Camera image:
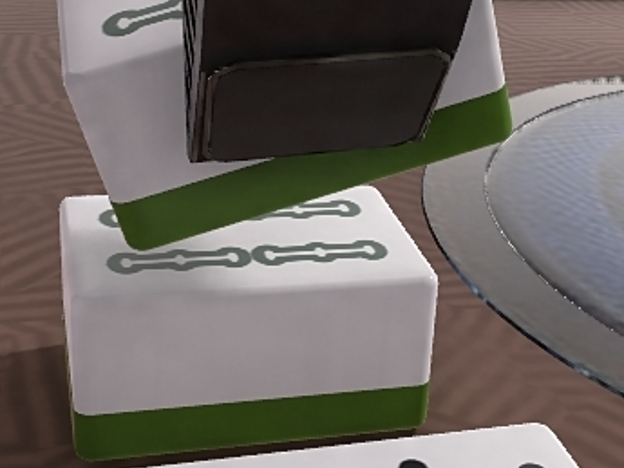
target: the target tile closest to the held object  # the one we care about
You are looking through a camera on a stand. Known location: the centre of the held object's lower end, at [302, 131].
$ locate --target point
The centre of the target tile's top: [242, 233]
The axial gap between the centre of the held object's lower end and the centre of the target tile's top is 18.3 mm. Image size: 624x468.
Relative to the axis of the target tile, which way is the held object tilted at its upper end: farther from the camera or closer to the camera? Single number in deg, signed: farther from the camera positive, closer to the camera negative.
-11.5
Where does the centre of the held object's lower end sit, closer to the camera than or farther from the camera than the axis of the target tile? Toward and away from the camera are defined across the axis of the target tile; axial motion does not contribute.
closer
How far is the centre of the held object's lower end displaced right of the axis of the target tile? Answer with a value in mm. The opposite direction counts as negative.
+7.7
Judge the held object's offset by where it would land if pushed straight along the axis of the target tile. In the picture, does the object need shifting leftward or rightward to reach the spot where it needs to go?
It needs shifting leftward.
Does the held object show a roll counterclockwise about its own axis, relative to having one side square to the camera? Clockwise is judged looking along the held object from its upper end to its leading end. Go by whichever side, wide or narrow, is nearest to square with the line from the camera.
yes
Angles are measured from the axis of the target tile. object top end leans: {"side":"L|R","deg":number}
{"side":"L","deg":15.9}
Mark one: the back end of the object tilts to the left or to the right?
left
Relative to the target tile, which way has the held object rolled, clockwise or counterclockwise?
clockwise
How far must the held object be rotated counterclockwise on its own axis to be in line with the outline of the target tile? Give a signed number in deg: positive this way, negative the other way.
+2.1
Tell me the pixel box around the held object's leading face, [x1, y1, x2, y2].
[111, 26, 519, 261]
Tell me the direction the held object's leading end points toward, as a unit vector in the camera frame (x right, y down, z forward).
[0.17, 0.79, 0.59]
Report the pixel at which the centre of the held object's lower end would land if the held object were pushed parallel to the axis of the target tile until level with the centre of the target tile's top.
[296, 255]
